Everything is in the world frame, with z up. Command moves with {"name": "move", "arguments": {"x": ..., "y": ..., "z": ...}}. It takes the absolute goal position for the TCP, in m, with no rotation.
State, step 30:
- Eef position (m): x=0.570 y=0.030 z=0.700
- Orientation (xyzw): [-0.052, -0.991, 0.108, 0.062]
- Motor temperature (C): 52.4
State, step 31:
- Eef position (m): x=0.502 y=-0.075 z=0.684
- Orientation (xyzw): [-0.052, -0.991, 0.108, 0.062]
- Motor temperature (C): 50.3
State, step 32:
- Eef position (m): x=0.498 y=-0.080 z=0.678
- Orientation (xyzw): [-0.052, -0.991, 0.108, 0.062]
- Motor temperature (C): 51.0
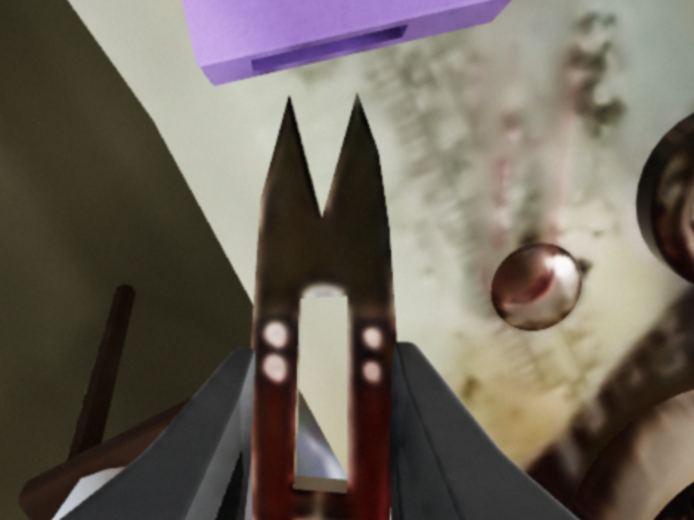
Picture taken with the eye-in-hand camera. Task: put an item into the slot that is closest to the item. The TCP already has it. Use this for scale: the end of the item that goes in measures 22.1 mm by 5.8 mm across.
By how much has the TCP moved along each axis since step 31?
x=-0.004 y=-0.005 z=-0.006
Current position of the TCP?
x=0.498 y=-0.080 z=0.678
